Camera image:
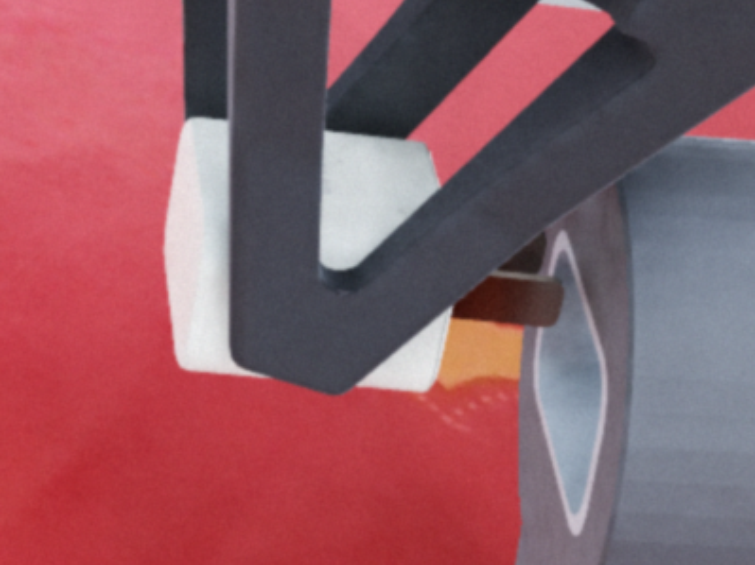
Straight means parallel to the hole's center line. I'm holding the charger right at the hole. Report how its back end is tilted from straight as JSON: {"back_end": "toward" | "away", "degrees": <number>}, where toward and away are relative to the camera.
{"back_end": "toward", "degrees": 2}
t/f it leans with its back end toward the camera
true
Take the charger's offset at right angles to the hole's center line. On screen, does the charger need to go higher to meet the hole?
No
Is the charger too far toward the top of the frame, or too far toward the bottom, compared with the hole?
Too far toward the top
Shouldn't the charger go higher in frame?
No
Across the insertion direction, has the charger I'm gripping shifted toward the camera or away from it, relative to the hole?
It has shifted toward the camera.
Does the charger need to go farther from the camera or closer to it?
Farther from the camera, by 1.7 mm.
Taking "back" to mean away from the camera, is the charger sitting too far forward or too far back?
too far forward
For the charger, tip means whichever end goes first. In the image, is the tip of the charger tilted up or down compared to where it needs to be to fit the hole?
down
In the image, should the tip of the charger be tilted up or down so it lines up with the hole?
up
